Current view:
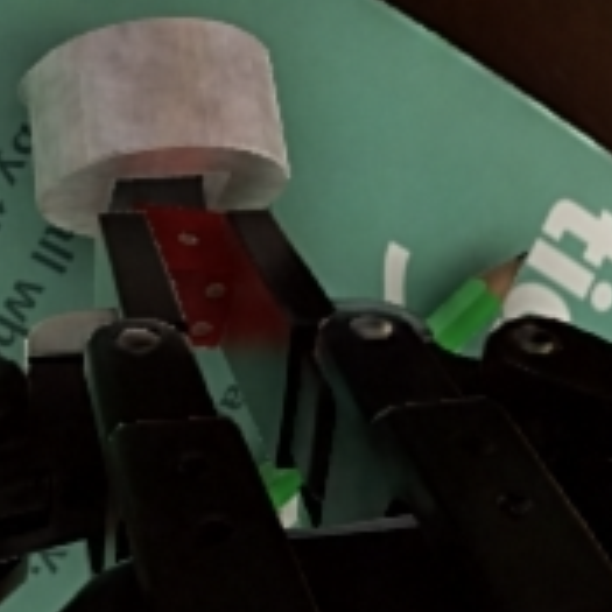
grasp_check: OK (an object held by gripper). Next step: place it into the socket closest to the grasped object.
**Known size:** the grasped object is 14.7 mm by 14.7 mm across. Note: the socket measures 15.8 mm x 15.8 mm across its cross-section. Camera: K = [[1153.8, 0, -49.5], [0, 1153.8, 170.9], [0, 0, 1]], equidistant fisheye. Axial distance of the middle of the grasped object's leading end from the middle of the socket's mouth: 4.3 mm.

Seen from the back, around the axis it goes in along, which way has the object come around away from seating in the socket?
Clockwise
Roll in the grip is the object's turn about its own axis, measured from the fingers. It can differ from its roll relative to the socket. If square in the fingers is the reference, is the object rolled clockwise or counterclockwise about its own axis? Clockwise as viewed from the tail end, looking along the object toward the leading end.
clockwise
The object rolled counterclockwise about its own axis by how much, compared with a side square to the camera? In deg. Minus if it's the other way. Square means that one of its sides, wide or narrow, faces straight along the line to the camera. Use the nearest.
-25
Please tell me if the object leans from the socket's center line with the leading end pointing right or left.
left
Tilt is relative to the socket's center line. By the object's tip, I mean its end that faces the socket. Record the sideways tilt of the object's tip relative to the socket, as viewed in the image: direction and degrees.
Left, 5°
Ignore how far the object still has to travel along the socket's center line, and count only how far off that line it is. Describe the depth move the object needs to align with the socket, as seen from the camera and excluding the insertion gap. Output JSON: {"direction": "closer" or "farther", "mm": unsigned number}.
{"direction": "closer", "mm": 9.0}
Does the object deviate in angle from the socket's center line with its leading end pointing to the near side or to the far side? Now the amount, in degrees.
31 degrees to the far side
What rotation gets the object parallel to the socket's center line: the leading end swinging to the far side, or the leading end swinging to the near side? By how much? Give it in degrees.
31 degrees to the near side
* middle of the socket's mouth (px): (163,197)
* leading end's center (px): (168,244)
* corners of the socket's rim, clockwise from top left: (115,179), (226,173), (207,213), (105,219)
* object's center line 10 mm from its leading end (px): (178,288)
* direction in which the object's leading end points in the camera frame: [-0.01, -0.59, 0.81]
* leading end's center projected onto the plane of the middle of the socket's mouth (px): (165,217)
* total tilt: 31 degrees
